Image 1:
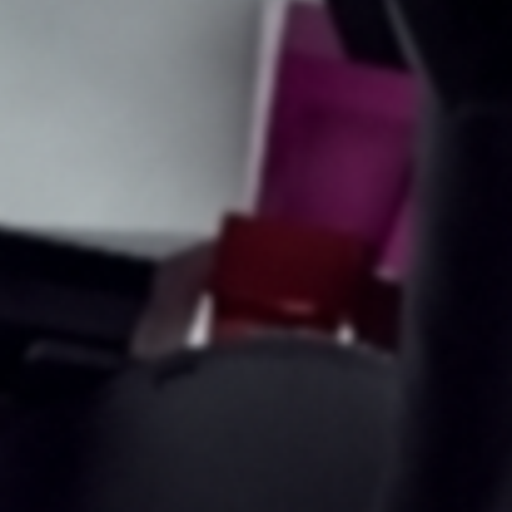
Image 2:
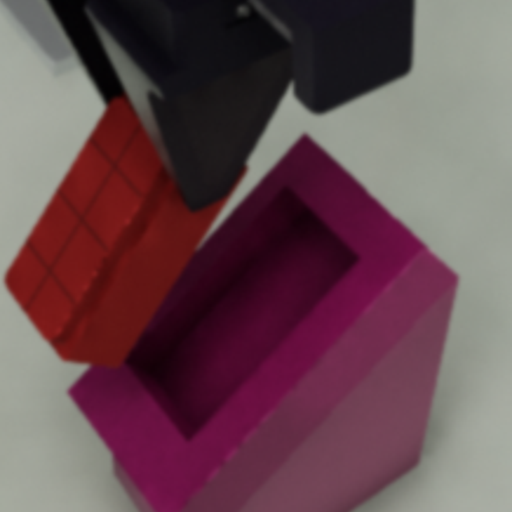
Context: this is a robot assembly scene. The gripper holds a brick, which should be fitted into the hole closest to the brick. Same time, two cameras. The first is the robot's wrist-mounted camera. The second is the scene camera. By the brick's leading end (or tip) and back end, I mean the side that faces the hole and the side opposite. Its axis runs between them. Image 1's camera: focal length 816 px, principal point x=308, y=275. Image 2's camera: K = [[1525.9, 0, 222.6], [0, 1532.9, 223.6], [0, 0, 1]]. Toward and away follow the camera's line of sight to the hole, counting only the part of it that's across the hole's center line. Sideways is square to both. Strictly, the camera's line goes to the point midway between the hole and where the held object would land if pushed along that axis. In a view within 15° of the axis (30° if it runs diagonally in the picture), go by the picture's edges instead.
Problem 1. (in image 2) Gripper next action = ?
Swing the brick's back end 15.2 deg toward the top of the picture and 2.9 deg to the near side, pivoting on its leading end. Move the brick 4.2 mm toward the bottom of the picture and 13.9 mm to the near side. Then slide it straight in.

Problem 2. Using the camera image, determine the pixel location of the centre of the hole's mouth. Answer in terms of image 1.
x=343, y=199

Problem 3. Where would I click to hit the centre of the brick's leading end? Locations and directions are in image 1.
x=279, y=274

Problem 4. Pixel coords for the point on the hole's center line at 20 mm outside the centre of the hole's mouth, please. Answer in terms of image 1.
x=337, y=253

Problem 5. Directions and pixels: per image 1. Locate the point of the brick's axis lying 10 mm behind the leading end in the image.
x=273, y=310

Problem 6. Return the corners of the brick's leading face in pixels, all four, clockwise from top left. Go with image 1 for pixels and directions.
x=222, y=209, x=364, y=234, x=322, y=322, x=215, y=304

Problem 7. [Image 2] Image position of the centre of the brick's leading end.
x=150, y=233

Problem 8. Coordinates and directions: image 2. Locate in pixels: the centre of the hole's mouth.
x=237, y=311

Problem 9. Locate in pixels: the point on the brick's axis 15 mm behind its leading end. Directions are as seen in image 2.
x=108, y=224

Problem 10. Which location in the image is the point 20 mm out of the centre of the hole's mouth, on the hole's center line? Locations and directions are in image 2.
x=199, y=285

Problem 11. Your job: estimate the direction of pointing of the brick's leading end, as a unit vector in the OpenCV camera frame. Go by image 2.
[0.66, 0.15, 0.73]

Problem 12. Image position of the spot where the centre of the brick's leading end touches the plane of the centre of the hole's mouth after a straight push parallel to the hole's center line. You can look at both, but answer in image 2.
x=211, y=275

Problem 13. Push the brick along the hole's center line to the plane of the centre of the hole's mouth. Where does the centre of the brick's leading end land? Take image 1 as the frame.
x=293, y=187

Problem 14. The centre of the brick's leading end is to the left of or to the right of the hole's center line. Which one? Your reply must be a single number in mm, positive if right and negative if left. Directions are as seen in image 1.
-14.4

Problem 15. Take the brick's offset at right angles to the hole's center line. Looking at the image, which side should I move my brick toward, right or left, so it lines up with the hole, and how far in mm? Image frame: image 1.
Right, 14.4 mm

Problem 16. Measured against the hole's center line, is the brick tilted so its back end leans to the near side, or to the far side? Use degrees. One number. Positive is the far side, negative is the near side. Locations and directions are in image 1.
15.4
